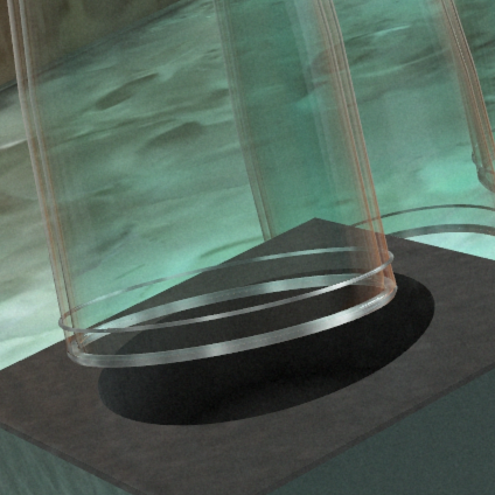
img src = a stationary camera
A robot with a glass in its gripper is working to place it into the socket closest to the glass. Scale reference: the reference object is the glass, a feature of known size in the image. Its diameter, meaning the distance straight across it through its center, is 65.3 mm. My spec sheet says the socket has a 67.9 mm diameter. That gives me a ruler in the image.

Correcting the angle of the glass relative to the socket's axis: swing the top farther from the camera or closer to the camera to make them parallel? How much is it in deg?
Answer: closer, 12 degrees
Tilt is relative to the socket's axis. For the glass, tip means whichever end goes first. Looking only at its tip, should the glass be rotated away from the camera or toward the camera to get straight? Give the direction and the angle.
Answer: Away from the camera, 12°
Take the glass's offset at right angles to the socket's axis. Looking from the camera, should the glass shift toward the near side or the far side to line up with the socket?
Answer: Far side
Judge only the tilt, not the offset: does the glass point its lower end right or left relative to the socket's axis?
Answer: left
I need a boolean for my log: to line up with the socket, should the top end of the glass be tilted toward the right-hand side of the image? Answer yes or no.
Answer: no
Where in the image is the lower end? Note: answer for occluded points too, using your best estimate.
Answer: (232, 323)
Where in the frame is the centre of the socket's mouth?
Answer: (264, 342)
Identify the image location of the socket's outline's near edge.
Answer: (285, 409)
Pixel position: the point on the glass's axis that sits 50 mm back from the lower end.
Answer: (180, 67)
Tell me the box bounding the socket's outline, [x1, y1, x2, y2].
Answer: [97, 268, 434, 425]
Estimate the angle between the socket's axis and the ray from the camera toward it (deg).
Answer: 68 degrees
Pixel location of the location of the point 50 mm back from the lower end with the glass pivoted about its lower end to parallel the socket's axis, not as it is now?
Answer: (162, 79)
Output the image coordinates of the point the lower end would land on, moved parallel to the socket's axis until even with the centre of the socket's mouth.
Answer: (242, 358)
